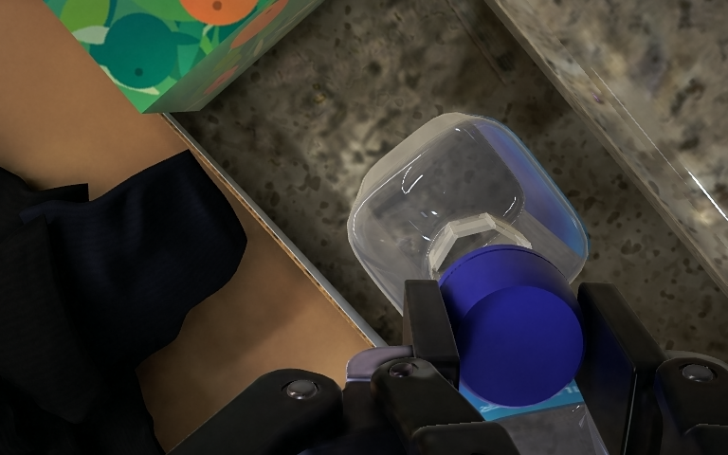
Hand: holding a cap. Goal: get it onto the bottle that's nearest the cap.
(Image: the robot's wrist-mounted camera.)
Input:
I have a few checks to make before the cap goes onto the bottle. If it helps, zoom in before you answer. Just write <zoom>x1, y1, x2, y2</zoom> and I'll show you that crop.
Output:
<zoom>410, 190, 660, 440</zoom>
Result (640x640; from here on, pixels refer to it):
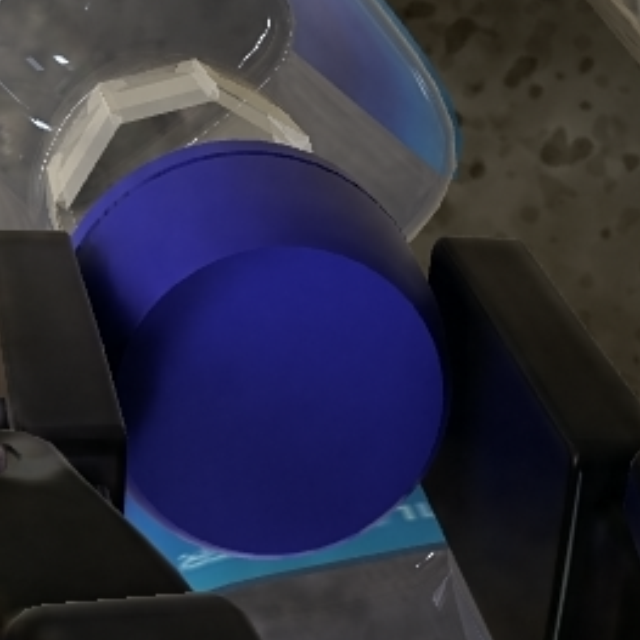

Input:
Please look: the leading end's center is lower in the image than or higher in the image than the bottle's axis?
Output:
lower

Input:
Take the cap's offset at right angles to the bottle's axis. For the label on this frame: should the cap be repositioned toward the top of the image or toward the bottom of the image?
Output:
Top

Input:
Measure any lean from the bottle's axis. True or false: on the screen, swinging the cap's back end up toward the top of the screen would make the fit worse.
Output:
False

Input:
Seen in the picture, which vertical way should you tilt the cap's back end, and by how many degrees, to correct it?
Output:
Up, 3°

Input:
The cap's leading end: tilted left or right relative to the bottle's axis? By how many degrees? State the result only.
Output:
left, 2°

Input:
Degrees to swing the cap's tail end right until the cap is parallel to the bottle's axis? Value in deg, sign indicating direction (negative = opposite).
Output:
-2

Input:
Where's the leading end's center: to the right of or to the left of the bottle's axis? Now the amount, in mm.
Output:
right, 1.4 mm

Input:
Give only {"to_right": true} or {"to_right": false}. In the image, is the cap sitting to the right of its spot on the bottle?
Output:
{"to_right": true}
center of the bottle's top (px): (194, 222)
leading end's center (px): (231, 313)
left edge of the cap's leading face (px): (47, 314)
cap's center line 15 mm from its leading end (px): (262, 373)
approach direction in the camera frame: [0.04, -0.16, 0.99]
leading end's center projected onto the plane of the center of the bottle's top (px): (208, 267)
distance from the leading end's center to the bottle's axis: 4.6 mm
